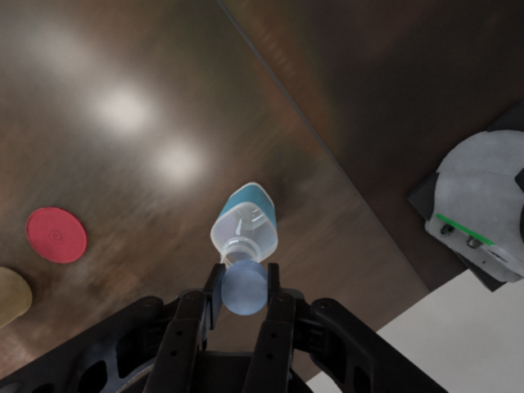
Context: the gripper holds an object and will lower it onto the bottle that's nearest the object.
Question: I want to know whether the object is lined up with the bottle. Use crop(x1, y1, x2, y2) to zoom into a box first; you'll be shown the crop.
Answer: crop(200, 230, 300, 330)
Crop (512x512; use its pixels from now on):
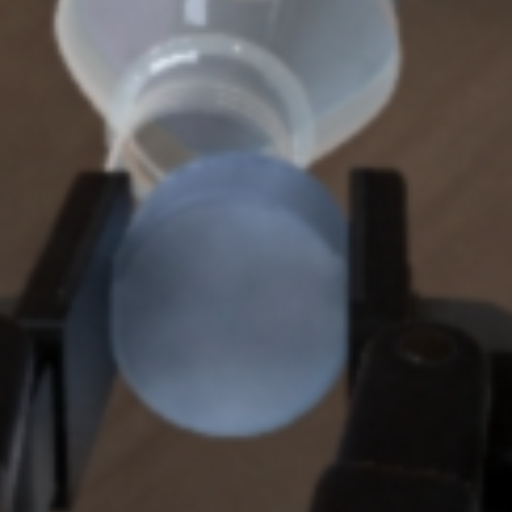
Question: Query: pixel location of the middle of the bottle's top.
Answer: (198, 188)
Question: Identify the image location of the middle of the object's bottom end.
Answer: (240, 266)
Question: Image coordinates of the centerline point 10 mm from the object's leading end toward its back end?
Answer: (233, 296)
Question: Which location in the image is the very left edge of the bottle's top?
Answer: (104, 173)
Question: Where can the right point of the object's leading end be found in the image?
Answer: (356, 286)
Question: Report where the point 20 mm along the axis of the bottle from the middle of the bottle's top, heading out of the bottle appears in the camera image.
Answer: (180, 274)
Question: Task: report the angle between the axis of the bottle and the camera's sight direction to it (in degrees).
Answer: 32
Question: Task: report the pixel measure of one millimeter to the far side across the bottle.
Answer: 6.2
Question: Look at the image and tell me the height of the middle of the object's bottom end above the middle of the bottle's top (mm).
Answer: 14.3
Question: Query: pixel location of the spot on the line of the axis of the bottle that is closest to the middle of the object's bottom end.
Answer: (186, 247)
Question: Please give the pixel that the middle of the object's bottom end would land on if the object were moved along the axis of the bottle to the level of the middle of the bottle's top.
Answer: (248, 206)
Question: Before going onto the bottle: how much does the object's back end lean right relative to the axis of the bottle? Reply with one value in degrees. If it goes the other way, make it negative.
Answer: -2
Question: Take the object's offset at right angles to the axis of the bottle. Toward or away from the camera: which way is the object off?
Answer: Away from the camera
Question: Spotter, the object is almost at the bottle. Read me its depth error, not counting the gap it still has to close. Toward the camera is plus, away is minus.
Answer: -1.5 mm
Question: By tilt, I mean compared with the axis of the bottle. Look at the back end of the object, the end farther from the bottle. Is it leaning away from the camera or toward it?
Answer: Toward it
